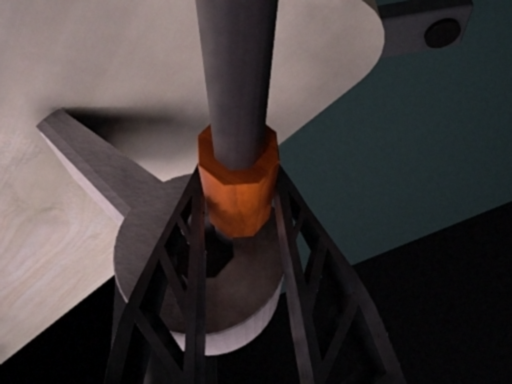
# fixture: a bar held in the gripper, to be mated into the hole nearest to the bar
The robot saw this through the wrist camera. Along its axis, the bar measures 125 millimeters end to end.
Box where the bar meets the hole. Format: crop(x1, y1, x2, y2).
crop(120, 70, 400, 350)
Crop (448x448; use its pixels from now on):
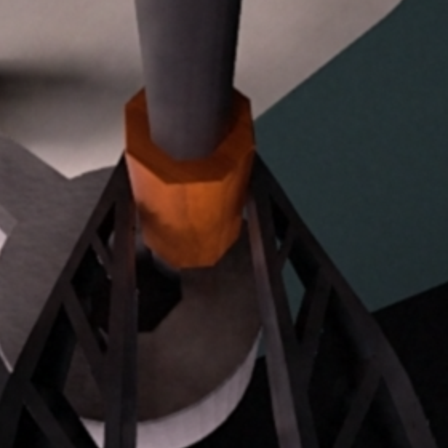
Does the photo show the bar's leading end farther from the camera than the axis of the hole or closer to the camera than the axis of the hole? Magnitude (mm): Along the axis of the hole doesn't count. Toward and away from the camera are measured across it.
6.3 mm farther
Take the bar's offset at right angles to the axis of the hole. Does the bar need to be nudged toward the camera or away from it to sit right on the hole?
Toward it
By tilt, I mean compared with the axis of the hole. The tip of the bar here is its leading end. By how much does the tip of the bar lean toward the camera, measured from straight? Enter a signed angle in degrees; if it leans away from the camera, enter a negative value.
-6°
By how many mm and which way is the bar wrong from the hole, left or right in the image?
13.0 mm right
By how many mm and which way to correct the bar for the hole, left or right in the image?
13.0 mm left
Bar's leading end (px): (190, 222)
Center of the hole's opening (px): (128, 282)
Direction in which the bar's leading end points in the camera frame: [-0.03, 0.37, 0.93]
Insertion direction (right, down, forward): [-0.01, 0.46, 0.89]
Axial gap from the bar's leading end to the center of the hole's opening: 8.2 mm
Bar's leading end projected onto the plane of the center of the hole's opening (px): (191, 240)
